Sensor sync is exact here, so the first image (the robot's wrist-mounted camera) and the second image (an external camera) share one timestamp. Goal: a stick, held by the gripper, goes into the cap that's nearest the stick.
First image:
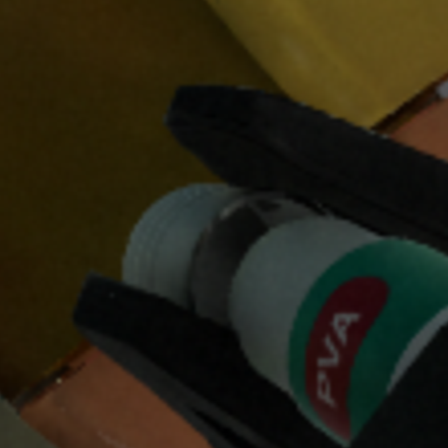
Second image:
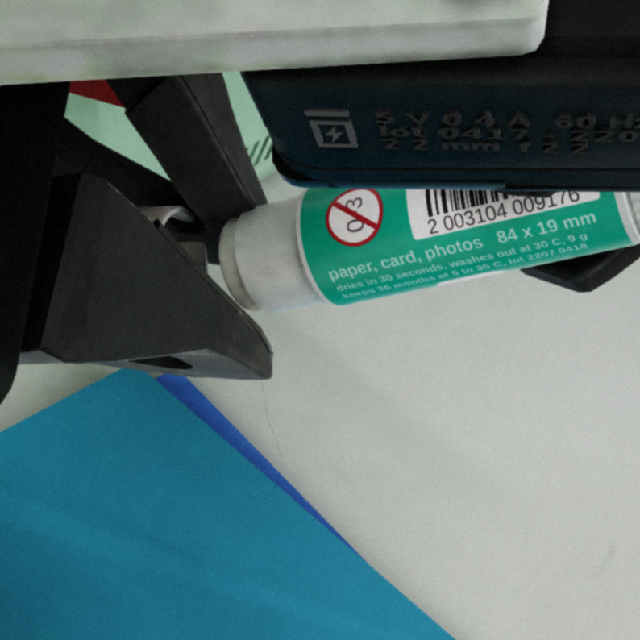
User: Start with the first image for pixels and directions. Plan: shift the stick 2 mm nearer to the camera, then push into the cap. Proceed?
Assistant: No. That move goes the wrong way. Swing the stick's back end 10.5° toward the top of the picture and 7.4° nearer to the camera, pivoting on its leading end. Move the stick 2 mm further from the camera. Then slide it straight in.
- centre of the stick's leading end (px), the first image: [296, 292]
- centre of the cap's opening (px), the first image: [272, 283]
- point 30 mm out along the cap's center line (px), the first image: [404, 309]
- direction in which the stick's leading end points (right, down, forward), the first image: [-0.51, -0.25, 0.82]
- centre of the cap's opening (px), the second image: [182, 266]
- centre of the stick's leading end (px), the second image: [242, 265]
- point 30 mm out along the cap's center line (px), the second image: [355, 266]
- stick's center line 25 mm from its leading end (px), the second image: [380, 233]
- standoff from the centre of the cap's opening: 10 mm
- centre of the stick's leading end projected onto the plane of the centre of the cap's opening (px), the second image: [186, 265]
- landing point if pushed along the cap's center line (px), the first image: [257, 284]
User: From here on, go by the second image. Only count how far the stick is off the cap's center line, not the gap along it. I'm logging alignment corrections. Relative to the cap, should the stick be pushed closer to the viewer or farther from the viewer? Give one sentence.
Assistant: It should be pushed closer to the viewer.
